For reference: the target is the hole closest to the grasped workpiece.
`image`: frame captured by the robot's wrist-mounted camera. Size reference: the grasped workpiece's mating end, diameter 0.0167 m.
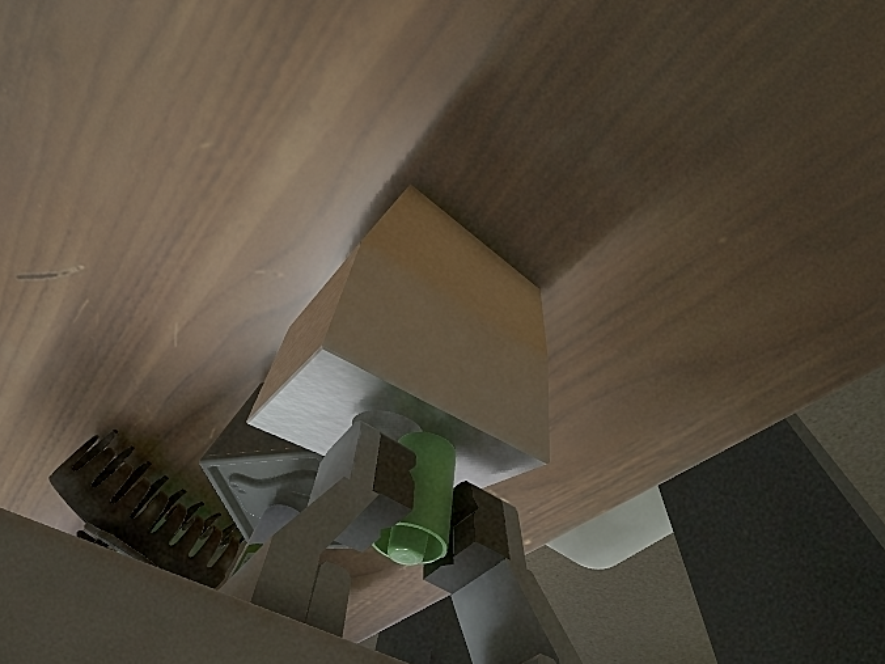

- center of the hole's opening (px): (387, 429)
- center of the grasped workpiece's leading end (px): (426, 451)
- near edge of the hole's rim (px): (389, 411)
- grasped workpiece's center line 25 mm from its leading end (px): (406, 548)
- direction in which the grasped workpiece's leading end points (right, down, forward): [0.14, -0.61, 0.78]
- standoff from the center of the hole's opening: 2.7 mm
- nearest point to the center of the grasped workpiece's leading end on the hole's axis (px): (385, 439)
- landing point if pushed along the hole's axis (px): (427, 441)
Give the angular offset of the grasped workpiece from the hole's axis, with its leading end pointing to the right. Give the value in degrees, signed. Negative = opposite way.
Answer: +2
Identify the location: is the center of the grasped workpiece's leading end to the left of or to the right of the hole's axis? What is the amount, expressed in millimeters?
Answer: right, 10.7 mm
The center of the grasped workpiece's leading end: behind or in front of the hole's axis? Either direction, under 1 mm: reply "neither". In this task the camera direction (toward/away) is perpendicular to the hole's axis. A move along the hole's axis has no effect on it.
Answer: behind
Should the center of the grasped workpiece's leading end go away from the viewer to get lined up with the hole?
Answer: no
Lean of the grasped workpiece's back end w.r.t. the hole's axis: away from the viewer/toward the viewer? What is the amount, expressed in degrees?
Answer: toward, 10°
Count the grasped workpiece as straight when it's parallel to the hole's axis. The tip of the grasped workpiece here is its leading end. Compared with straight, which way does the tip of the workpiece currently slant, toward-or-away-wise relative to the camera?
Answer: Away from the camera
